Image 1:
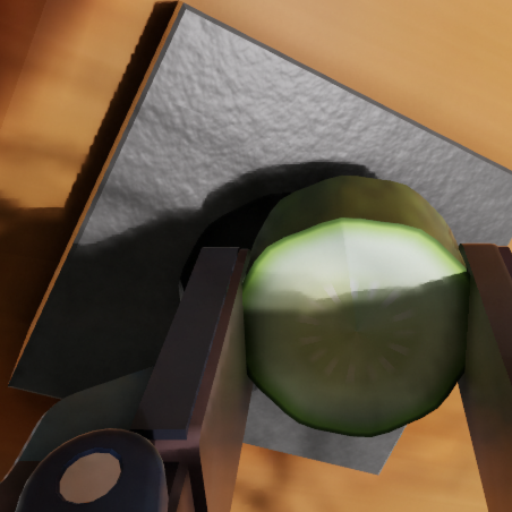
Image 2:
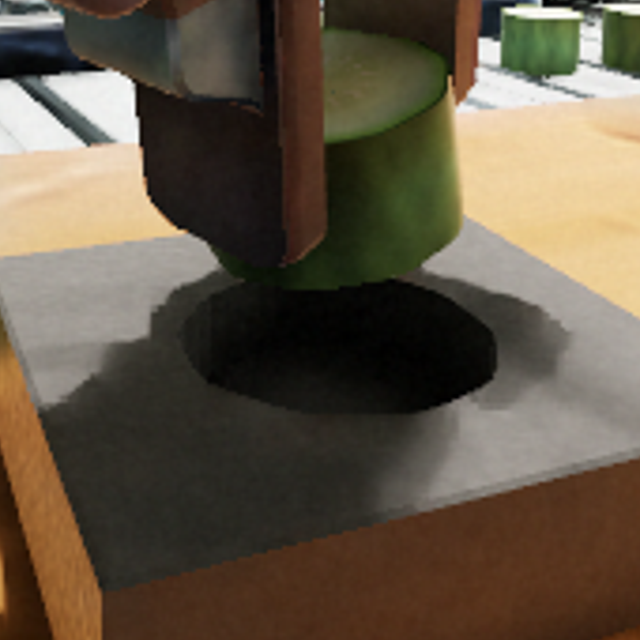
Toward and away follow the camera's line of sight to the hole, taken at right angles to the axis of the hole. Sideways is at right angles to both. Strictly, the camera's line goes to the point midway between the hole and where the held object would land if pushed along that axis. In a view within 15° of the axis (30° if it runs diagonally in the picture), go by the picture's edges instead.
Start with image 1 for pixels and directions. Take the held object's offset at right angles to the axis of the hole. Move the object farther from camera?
Yes
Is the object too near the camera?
Yes
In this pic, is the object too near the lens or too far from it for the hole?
Too near
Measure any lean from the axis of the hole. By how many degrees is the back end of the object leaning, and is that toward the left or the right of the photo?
15°, toward the left.
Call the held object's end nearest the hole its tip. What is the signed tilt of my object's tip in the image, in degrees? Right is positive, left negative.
15°
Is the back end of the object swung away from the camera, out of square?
No
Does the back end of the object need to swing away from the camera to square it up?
Yes
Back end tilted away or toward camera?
toward
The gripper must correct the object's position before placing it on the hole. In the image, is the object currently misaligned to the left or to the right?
To the right
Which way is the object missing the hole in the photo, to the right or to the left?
It's missing it to the right.
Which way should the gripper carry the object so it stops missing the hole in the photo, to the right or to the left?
It should carry it to the left.
